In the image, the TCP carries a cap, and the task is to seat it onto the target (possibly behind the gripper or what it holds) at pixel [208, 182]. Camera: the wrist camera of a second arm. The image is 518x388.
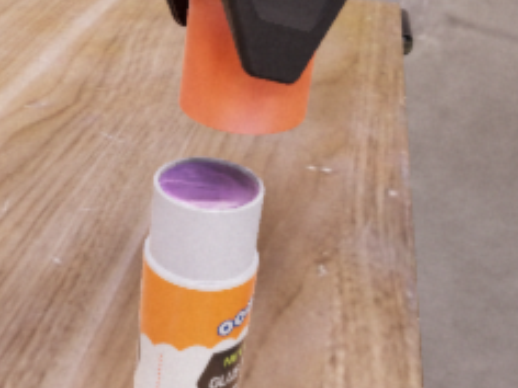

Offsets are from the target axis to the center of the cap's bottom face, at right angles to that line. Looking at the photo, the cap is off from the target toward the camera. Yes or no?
No
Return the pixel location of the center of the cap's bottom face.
(241, 106)
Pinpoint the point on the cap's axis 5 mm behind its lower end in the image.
(244, 84)
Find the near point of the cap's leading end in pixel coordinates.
(238, 134)
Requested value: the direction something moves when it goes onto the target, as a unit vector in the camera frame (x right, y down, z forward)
[-0.03, 0.88, 0.47]
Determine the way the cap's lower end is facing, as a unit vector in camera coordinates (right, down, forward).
[-0.03, 0.87, 0.49]
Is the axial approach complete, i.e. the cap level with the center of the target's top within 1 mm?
No
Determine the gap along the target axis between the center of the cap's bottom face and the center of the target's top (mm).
17.8 mm
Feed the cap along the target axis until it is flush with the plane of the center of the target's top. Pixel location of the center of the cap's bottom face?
(232, 177)
